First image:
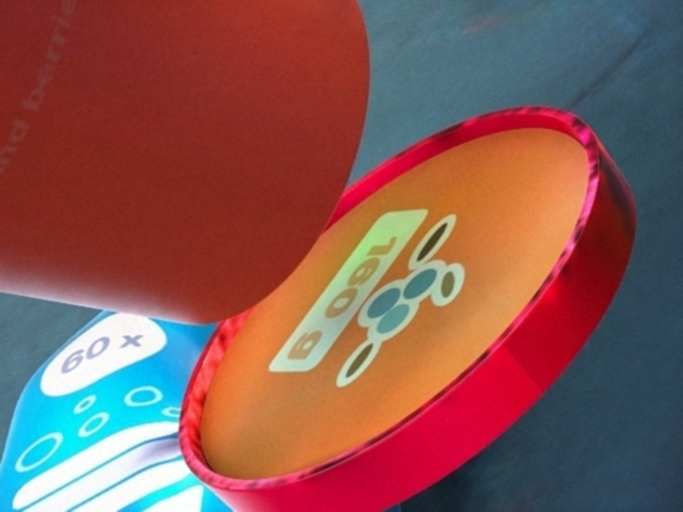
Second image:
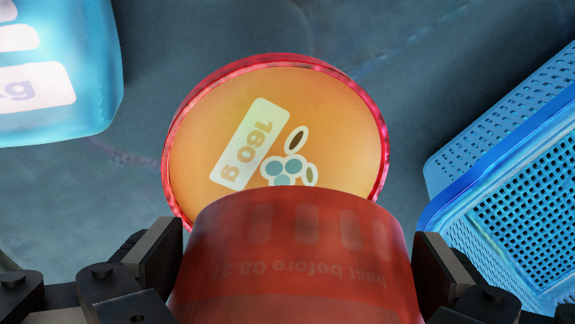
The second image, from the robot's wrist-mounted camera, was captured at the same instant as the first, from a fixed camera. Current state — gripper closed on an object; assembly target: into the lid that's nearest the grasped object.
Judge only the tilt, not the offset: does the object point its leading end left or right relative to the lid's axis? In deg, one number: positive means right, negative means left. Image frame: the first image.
23
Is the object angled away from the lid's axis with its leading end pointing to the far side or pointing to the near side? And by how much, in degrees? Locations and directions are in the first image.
17° to the far side
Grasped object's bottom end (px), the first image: (243, 137)
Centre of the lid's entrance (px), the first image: (381, 289)
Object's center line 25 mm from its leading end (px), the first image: (150, 102)
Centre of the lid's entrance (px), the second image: (280, 173)
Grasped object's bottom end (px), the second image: (297, 237)
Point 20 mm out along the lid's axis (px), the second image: (286, 196)
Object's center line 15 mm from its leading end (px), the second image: (295, 272)
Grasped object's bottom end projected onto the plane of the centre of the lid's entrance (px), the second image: (279, 175)
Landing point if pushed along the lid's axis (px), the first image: (379, 292)
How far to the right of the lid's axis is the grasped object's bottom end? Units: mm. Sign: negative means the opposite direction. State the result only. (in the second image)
-0.6
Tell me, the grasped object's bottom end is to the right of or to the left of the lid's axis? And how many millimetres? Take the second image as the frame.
0.6 mm left
